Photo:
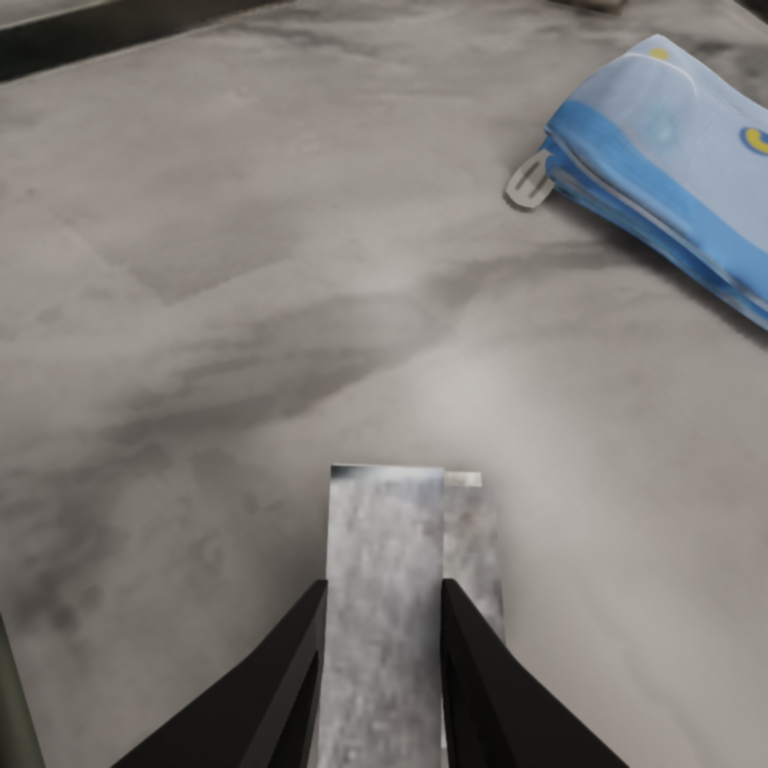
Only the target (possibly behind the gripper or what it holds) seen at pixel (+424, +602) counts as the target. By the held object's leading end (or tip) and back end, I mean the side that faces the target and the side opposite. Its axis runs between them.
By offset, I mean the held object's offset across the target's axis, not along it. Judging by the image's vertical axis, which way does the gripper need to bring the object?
Down
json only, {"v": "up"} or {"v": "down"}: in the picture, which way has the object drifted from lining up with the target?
{"v": "up"}
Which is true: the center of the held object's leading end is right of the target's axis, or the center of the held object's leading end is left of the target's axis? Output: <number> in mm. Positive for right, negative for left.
-14.5
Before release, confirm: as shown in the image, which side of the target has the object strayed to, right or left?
Left
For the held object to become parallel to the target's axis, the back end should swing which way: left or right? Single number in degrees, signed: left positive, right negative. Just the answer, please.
-5
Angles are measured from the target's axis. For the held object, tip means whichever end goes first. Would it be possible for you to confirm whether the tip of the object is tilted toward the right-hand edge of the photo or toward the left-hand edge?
It is tilted toward the right-hand edge.
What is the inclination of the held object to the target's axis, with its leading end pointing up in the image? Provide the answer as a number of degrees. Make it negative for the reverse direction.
14
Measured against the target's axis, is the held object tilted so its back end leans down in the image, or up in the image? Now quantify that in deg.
14° down
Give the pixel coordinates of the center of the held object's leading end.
(383, 610)
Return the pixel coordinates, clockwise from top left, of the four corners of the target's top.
(349, 481), (495, 486), (515, 748), (336, 749)
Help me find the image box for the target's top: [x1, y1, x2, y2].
[336, 481, 515, 749]
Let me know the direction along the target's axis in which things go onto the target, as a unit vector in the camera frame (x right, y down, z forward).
[-0.06, 0.37, 0.93]
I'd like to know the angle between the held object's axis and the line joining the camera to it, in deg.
21
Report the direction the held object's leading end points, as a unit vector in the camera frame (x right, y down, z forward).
[0.02, 0.13, 0.99]
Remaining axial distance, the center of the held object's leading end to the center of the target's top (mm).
Unclear when looking along the axis: roughly 14 to 30 mm. A look from the side would help.
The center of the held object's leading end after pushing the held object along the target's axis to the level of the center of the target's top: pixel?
(378, 600)
